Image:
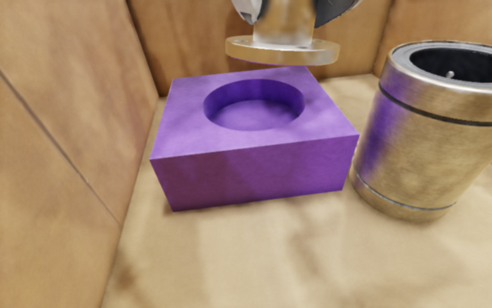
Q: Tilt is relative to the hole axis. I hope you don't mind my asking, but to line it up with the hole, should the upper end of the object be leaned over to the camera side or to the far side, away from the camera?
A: Camera side
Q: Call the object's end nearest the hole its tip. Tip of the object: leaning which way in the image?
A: Left
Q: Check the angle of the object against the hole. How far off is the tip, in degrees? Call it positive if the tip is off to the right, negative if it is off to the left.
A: -5°
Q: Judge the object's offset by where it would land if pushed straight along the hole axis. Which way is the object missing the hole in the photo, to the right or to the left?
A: It's missing it to the right.
